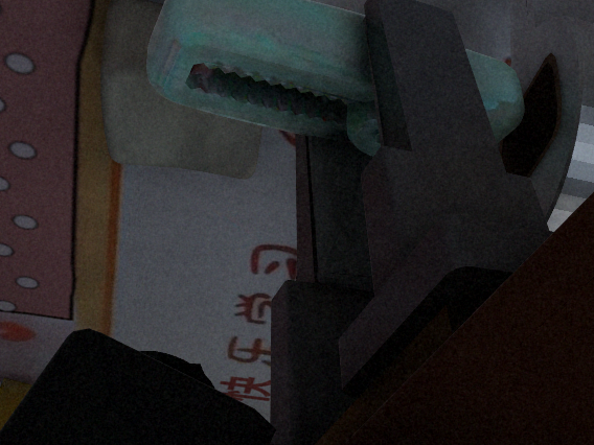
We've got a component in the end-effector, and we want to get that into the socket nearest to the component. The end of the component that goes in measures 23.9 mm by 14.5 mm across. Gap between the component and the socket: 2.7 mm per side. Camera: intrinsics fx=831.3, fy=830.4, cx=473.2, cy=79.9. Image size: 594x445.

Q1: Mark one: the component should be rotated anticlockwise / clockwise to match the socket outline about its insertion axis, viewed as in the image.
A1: anticlockwise

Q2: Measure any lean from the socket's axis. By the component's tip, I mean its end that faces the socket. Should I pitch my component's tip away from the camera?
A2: No.

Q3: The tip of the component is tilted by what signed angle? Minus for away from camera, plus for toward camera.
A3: -13°

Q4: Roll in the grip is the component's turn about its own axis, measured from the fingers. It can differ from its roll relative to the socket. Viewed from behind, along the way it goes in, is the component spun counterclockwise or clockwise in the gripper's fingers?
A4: clockwise

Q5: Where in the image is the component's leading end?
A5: (505, 117)

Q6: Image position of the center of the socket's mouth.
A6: (527, 133)

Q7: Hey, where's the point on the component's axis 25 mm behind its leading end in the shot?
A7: (395, 91)

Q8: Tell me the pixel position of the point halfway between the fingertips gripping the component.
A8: (371, 72)

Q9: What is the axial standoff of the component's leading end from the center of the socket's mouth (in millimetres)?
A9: 5.5

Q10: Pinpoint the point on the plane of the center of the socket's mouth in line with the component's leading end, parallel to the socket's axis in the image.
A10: (529, 123)

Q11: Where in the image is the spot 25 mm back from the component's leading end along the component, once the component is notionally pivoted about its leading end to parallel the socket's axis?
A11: (387, 90)

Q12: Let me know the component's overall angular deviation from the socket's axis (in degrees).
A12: 13
